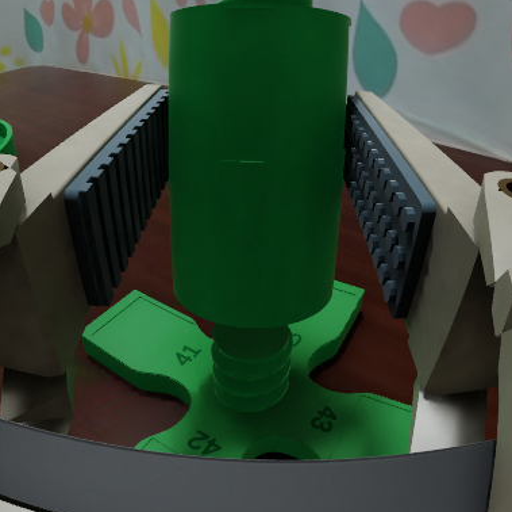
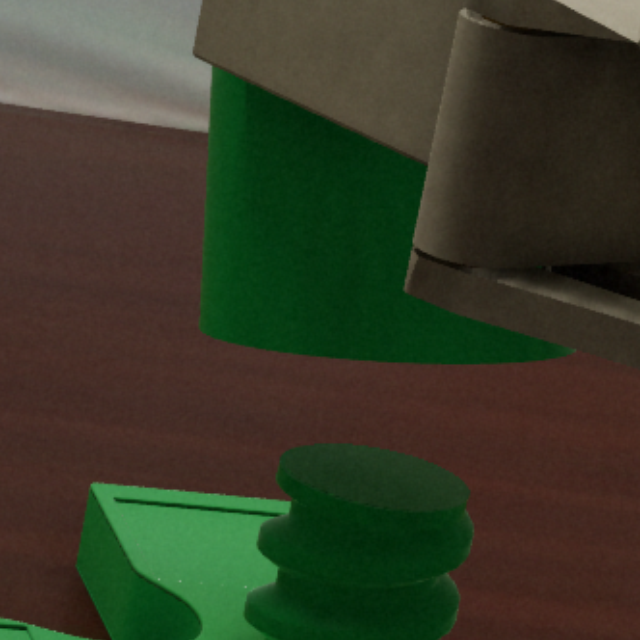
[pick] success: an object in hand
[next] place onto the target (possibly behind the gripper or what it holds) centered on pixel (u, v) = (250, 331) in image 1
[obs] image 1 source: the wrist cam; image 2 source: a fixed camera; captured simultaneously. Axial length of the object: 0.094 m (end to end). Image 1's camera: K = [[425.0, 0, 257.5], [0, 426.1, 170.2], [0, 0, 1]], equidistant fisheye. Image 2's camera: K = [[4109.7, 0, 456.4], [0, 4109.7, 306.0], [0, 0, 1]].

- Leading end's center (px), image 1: (253, 283)
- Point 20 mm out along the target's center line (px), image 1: (250, 276)
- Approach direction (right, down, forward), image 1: [-0.02, 0.91, 0.41]
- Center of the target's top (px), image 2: (374, 476)
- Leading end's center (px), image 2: (388, 336)
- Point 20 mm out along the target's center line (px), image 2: (408, 306)
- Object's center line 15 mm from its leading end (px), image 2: (395, 202)
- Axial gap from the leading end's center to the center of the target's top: 15.5 mm
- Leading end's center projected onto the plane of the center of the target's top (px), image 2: (362, 467)
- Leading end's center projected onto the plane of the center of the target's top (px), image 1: (252, 324)
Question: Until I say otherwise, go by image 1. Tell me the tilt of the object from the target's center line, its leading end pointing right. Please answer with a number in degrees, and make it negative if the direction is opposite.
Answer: -1
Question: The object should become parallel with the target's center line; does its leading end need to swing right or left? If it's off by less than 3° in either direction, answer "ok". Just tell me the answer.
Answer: ok
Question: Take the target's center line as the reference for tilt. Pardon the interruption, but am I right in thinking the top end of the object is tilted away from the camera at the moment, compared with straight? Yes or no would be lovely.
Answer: Yes
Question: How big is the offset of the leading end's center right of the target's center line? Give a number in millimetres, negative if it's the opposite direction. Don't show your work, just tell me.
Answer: 0.6
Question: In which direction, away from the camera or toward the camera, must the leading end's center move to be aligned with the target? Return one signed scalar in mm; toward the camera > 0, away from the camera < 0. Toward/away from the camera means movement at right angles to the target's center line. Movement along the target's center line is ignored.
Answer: 2.5
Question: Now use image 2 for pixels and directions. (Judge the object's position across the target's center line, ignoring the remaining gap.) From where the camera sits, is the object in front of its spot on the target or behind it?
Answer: behind
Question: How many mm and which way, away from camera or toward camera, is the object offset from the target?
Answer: 2.1 mm away from the camera.
